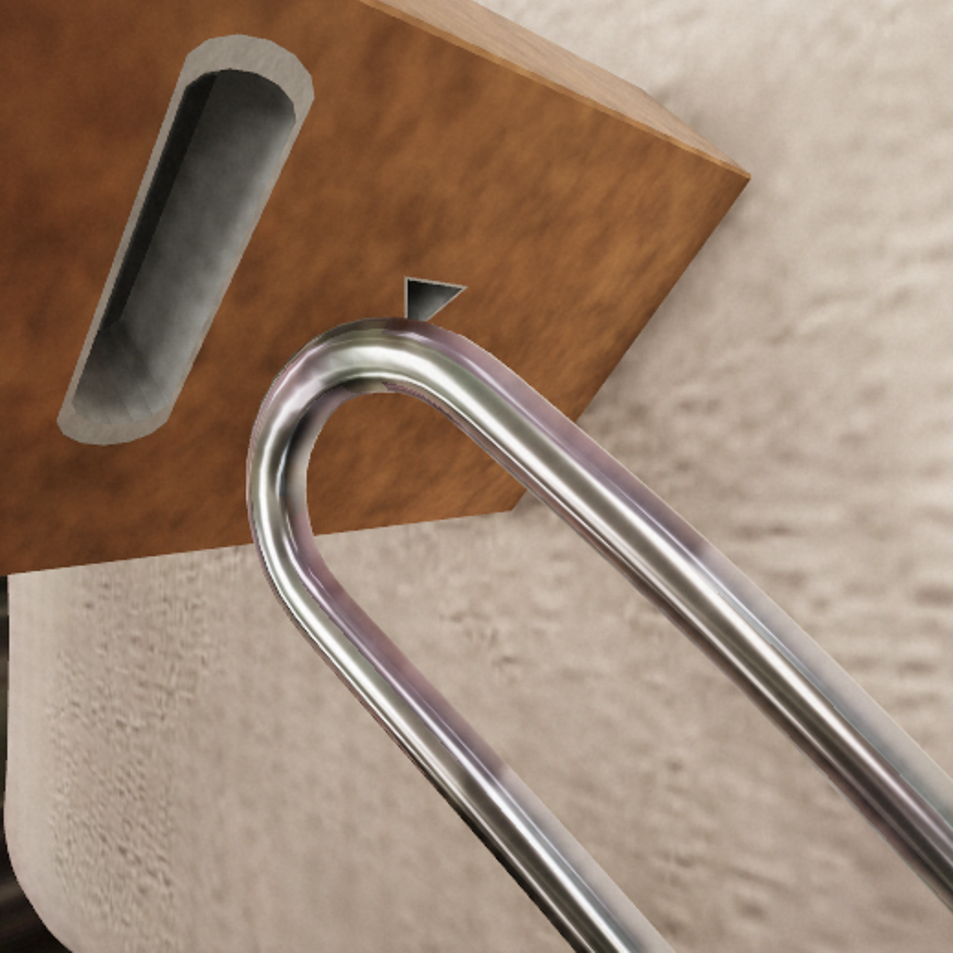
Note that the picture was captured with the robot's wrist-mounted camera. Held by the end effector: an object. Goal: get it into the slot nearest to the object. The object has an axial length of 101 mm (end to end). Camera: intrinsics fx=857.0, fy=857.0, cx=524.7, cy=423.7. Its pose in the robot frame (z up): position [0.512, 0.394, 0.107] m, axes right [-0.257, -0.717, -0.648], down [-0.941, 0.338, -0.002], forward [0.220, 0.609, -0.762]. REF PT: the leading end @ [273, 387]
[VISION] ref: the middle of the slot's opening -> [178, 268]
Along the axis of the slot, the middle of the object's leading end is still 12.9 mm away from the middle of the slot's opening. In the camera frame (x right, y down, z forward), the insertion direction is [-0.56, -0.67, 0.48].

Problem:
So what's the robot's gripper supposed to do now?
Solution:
Swing the object's tail end 9° to the left and 12° toward the viewer, pivoting on its leading end. Shift the object 4.0 mm toward the viewer. Then guide it straight in.

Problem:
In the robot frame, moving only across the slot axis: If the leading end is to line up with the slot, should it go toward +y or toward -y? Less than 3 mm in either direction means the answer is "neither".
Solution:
neither

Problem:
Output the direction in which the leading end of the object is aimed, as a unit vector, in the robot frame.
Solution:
[0.87, 0.43, 0.25]
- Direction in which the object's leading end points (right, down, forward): [-0.69, -0.67, 0.26]
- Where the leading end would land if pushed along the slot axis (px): [211, 291]
